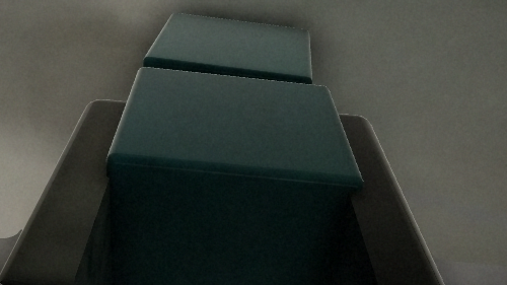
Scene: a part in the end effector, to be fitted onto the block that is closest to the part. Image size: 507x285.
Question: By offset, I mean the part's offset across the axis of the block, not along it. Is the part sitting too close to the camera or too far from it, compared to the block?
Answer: Too close
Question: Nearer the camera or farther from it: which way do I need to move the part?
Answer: Farther from it.
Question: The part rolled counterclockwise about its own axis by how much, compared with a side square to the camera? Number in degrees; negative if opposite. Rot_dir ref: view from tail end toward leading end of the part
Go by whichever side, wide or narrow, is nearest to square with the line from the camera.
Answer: -6
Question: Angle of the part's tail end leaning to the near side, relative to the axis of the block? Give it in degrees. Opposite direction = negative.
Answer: 1
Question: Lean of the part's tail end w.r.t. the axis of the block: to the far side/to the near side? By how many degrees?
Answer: 1 degree to the near side
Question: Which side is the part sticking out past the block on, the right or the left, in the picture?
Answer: right
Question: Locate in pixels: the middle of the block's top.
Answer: x=219, y=144
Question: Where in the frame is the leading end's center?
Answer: x=225, y=159
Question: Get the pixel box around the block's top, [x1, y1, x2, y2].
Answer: [137, 56, 314, 222]
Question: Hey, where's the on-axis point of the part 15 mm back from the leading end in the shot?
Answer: x=224, y=218
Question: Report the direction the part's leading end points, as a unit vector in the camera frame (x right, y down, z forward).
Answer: [-0.02, -0.51, 0.86]
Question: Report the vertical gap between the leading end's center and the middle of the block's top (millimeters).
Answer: 10
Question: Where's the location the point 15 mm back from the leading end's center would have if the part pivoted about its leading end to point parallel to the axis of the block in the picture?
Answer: x=213, y=218
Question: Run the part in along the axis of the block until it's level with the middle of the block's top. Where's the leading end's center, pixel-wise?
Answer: x=231, y=129
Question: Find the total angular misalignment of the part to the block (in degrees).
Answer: 5
